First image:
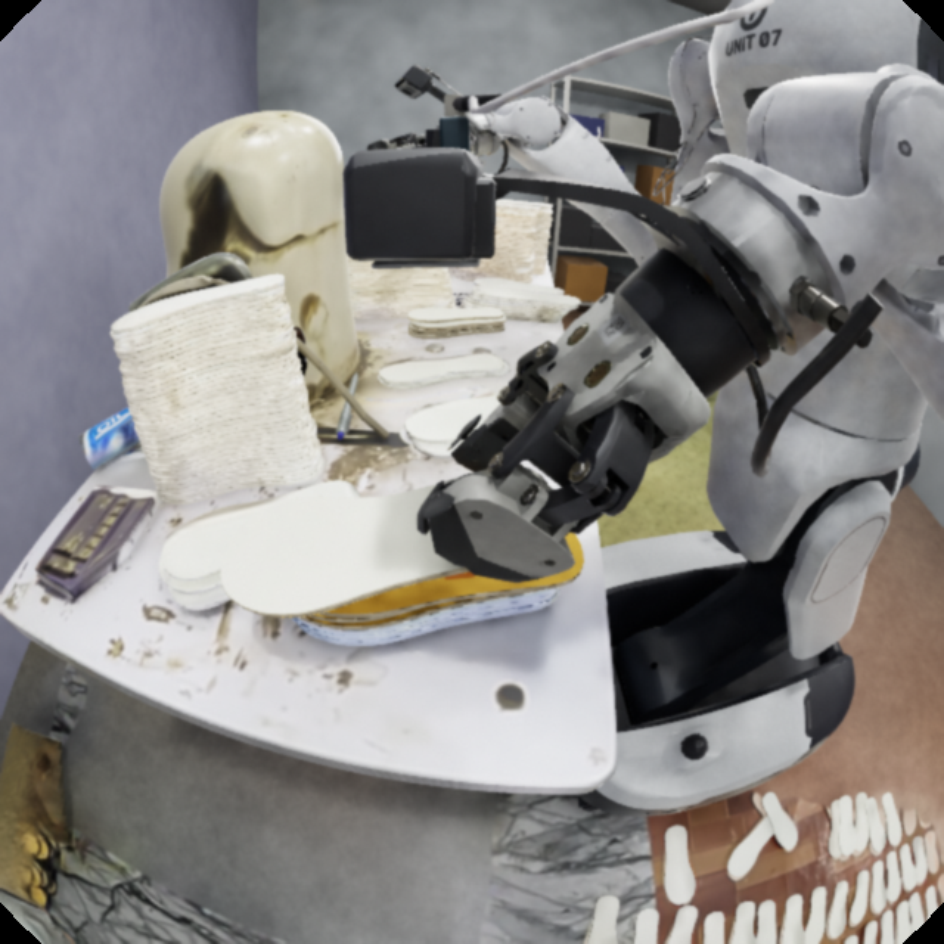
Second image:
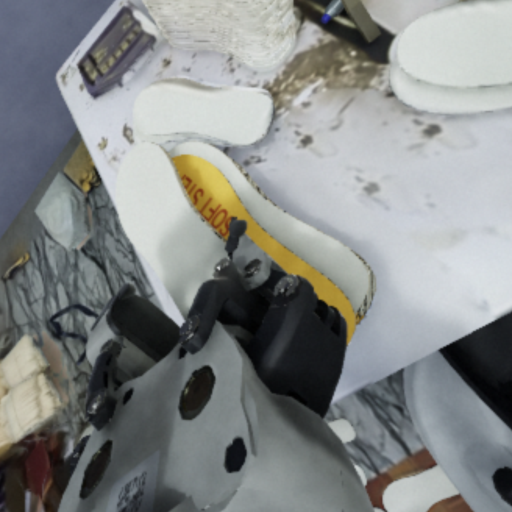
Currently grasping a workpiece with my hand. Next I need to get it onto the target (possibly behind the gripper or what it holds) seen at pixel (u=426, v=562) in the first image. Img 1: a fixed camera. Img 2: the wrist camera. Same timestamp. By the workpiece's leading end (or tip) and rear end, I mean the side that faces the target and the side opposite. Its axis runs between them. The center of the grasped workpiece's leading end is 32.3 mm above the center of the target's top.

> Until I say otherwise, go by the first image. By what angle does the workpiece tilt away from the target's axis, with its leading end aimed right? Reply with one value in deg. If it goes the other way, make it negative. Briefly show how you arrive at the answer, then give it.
Leading end at (371, 547)
10 mm back along its center line: (364, 537)
If it were straight, that would be at (368, 534)
The difference has a component of 4.7 px left
At about 1.96 px/mm, that's 4.7 / 1.96 = 2.4 mm
Its rear end leans asin(2.4 / 10) = 14° that way, so its leading end points right
So: 14

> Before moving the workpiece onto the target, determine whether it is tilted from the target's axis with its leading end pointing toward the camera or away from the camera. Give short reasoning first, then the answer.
Leading end at (371, 547)
10 mm back along its center line: (364, 537)
If it were straight, that would be at (368, 534)
The difference has a component of 2.0 px toward the camera
At about 1.46 px/mm, that's 2.0 / 1.46 = 1.4 mm
Its rear end leans asin(1.4 / 10) = 8° that way, so its leading end points away from the camera
So: Away

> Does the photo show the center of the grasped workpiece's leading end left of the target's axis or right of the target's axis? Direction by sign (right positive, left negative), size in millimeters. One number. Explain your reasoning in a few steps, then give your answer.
Leading end at (371, 547), target at (426, 562)
Gap along the axis ≈ 32.3 mm
Pushed straight on, it lands at (379, 583)
Its miss has a component of 49.5 px left
Scale that way ≈ 1.7 px/mm
Offset = 49.5 / 1.7 = 29.1 mm
So: -29.1

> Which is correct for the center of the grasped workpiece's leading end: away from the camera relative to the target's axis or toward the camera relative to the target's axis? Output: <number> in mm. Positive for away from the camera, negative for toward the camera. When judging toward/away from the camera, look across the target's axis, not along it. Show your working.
The first image: leading end at (371, 547), target at (426, 562)
The second image: leading end at (168, 230), target at (224, 245)
Let g be the gap along the axis, d the offset away from the first image's camera, and s the offset to the right in the first image
s ≈ -29.1 mm
In the first image it looks 10.0 mm out along the axis: 0.62 g + 0.78 d + 0.07 s = 10.0
In the second image it looks 41.1 mm out along the axis: 0.41 g - 0.43 d - 0.8 s = 41.1
Solving: g = 32.5 mm, d = -10.4 mm
So: -10.4
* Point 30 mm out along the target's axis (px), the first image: (423, 528)
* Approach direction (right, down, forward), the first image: [-0.02, 0.76, 0.64]
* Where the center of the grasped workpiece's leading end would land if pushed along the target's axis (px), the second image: (191, 234)
